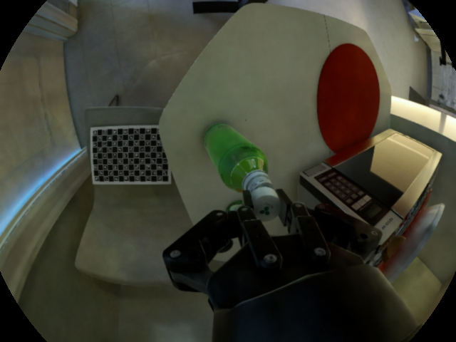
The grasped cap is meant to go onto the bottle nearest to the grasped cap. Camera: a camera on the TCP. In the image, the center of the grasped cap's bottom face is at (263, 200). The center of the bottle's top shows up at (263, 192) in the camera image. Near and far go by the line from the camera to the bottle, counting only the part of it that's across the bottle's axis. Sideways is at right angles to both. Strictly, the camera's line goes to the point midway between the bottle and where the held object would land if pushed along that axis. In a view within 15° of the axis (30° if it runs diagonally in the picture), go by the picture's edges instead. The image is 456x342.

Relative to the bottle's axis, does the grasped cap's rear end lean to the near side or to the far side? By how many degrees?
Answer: 16 degrees to the near side
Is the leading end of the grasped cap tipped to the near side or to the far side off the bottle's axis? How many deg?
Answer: 16 degrees to the far side
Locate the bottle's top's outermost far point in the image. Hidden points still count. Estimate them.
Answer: (268, 199)
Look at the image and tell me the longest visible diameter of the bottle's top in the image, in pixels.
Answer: 24
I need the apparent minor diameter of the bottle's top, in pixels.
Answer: 17
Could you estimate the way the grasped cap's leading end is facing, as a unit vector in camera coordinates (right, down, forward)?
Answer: [0.02, -0.34, 0.94]
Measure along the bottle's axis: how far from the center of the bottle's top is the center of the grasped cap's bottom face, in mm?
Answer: 9.4 mm
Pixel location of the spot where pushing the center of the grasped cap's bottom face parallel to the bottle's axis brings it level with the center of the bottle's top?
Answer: (259, 194)
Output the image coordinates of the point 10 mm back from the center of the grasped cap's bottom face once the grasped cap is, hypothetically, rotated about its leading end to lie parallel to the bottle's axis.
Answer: (267, 206)
